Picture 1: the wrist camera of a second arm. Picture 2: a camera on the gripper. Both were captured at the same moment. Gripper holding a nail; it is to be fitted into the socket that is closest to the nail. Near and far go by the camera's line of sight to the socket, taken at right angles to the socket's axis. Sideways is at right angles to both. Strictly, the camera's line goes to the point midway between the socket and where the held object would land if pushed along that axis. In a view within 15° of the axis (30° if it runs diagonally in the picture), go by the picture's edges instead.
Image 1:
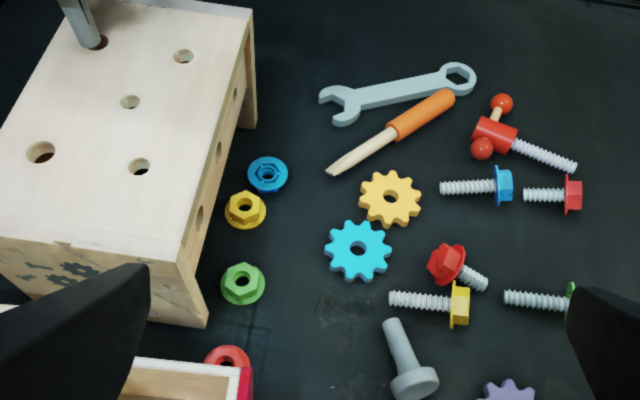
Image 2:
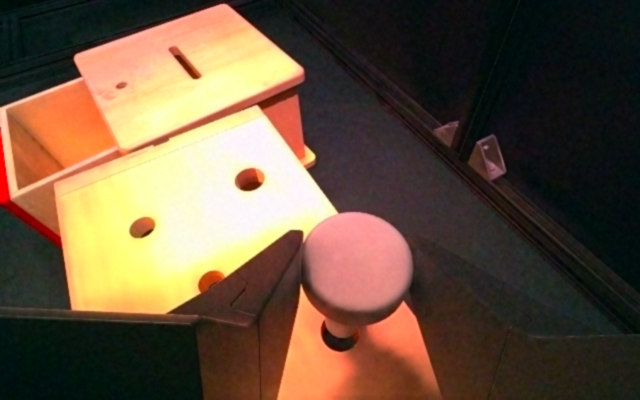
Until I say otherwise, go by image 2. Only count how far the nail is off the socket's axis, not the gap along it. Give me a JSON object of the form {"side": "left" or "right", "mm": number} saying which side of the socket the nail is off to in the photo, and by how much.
{"side": "right", "mm": 0.7}
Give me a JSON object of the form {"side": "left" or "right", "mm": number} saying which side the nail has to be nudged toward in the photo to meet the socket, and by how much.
{"side": "left", "mm": 0.7}
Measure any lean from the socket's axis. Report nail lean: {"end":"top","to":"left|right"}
{"end":"top","to":"right"}
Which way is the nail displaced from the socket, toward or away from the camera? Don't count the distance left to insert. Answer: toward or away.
away
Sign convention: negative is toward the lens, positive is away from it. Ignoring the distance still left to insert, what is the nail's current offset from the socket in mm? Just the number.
3.5
